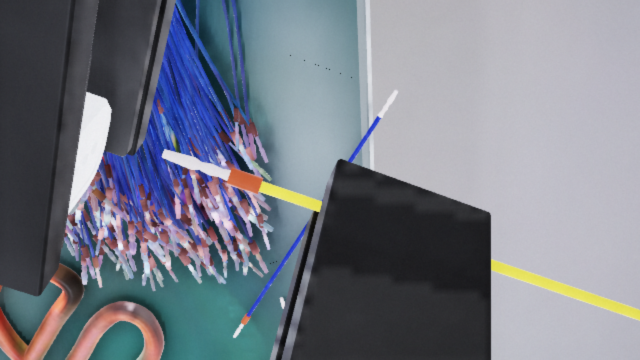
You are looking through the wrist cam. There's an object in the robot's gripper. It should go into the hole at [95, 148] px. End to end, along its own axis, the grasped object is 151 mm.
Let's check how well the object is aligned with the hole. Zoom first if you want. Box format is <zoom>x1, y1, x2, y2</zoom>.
<zoom>80, 0, 400, 320</zoom>
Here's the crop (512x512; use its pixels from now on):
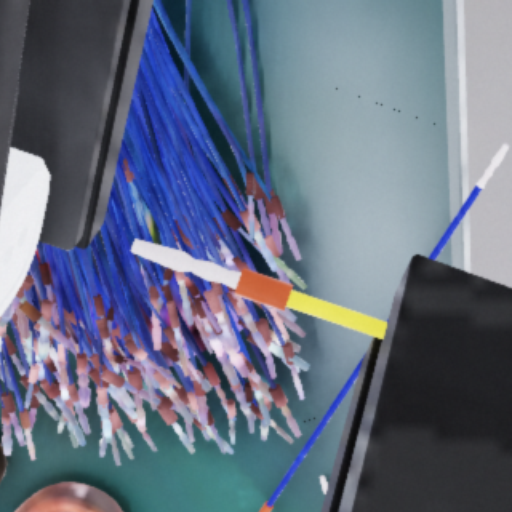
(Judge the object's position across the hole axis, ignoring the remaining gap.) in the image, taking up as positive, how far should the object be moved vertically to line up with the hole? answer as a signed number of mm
-3.0 mm
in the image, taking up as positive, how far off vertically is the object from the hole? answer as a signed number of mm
+3.0 mm
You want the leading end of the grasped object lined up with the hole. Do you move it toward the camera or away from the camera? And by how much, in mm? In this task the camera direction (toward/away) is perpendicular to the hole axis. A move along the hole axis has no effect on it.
away, 6.8 mm
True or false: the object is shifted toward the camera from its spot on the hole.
True
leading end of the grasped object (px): (133, 245)
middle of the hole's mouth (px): (25, 237)
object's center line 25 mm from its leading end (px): (351, 319)
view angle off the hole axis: 77°
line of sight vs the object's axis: 83°
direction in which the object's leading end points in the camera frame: [-0.94, -0.32, -0.10]
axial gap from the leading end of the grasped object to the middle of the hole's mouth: 12.6 mm
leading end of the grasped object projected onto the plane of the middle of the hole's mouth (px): (20, 206)
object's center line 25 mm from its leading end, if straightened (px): (351, 321)
